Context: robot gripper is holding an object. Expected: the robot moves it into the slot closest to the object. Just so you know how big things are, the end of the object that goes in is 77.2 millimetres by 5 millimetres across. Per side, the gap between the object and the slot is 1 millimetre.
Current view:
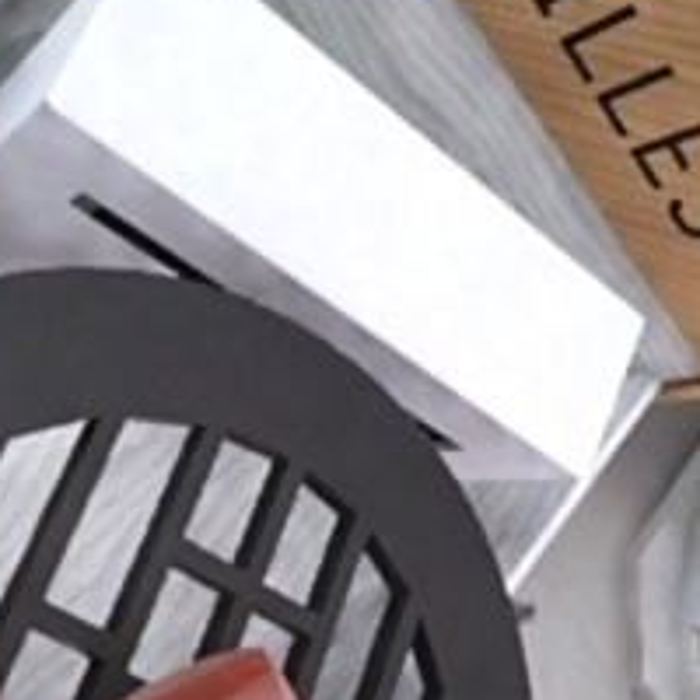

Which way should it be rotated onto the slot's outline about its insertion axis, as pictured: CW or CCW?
CCW
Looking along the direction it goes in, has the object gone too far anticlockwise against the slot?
No
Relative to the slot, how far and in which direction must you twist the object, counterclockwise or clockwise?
Twist it 3.8° counterclockwise.
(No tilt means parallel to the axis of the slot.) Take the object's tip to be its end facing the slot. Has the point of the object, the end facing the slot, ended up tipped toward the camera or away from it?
Away from it
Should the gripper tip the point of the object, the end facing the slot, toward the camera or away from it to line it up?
Toward the camera
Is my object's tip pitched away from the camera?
Yes.
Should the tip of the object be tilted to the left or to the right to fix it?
The tip should be tilted to the right.
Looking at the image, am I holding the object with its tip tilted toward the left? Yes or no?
Yes
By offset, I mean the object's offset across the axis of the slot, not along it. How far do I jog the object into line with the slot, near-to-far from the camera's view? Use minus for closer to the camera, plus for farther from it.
+20.0 mm
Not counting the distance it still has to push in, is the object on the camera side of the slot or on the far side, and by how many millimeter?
On the camera side, 20.0 mm.
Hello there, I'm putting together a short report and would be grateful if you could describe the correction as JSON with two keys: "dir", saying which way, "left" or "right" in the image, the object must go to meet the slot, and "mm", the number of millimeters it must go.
{"dir": "left", "mm": 9.1}
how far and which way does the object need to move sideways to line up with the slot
9.1 mm left
